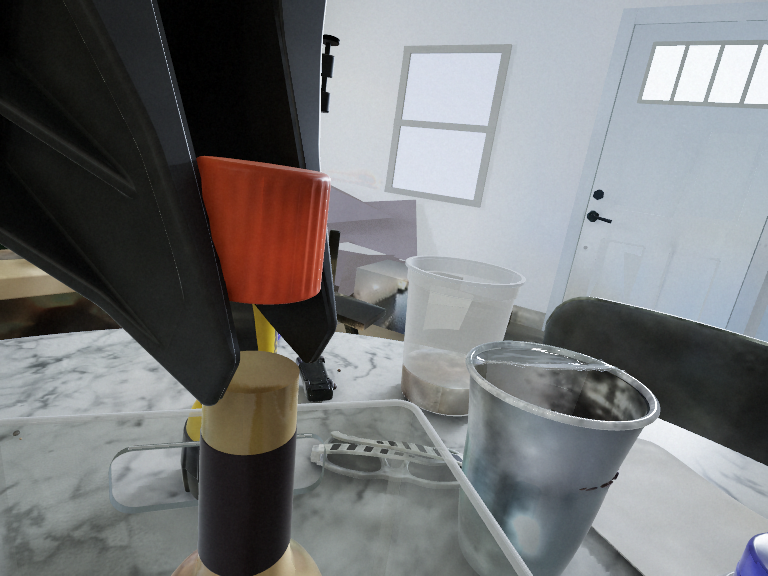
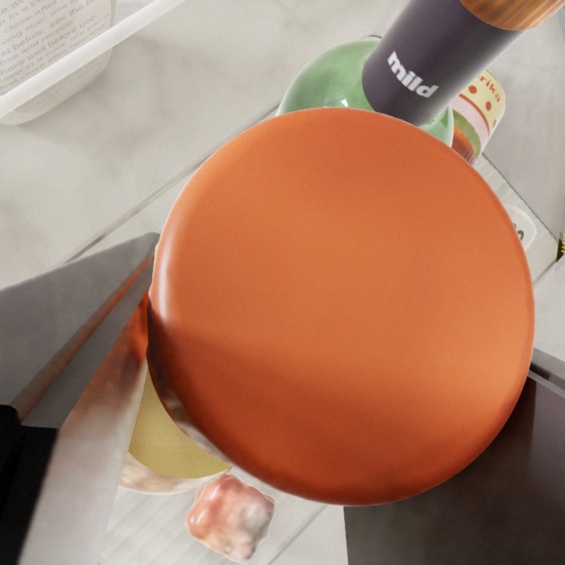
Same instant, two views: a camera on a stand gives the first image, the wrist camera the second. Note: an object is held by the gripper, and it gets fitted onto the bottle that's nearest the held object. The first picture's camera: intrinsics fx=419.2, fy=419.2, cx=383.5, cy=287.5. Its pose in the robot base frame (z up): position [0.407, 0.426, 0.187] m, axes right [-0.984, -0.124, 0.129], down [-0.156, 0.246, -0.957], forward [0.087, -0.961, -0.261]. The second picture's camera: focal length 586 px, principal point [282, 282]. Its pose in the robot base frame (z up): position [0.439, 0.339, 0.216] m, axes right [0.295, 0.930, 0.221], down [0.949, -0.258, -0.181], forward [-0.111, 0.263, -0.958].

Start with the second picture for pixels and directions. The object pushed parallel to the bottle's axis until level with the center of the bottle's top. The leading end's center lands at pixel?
[240, 351]
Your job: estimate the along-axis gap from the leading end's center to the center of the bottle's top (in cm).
2.22 cm
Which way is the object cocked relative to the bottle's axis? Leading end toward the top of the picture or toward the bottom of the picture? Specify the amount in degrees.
down, 1°
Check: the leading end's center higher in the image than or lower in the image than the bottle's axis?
higher
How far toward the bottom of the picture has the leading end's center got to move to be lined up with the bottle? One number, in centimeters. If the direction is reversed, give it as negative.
0.51
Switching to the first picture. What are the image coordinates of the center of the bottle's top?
[252, 369]
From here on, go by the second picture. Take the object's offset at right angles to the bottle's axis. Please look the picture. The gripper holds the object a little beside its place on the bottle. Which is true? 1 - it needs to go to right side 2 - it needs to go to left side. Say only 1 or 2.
2
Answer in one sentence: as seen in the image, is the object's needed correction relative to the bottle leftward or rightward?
Its needed correction is leftward.
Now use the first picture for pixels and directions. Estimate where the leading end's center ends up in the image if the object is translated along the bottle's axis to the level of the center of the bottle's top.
[252, 387]
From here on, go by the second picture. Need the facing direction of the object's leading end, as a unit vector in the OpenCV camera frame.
[-0.23, 0.20, 0.95]
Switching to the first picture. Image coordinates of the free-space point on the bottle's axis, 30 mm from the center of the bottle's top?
[259, 235]
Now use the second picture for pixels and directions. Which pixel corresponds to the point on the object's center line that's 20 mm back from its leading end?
[353, 295]
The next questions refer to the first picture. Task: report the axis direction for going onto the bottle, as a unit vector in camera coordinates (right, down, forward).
[-0.13, 0.96, 0.26]
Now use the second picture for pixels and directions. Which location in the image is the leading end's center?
[277, 335]
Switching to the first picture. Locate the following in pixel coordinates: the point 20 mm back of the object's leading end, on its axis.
[265, 176]
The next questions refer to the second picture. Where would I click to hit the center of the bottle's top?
[193, 392]
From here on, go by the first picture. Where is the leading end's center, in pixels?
[258, 283]
